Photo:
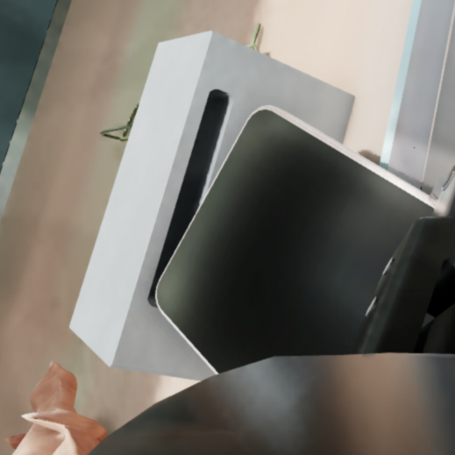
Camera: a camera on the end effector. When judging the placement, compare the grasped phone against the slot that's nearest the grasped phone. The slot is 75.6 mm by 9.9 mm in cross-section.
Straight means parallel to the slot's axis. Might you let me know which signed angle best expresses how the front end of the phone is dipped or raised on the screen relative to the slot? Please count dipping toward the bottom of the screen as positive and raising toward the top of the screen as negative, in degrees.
-19.2°

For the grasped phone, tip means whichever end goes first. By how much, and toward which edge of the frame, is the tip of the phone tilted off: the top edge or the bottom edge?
19.2° toward the top edge

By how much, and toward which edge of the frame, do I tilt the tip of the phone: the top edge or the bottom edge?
19.2° toward the bottom edge

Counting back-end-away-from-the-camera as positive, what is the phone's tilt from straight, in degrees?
17.0 degrees

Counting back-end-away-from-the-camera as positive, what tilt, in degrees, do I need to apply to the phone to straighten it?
-17.0 degrees

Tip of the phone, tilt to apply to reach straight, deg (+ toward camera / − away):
-17.0°

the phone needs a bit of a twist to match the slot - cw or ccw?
ccw

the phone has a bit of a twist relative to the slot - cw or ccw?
cw

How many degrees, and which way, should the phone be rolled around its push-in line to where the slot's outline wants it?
1.6° counterclockwise.
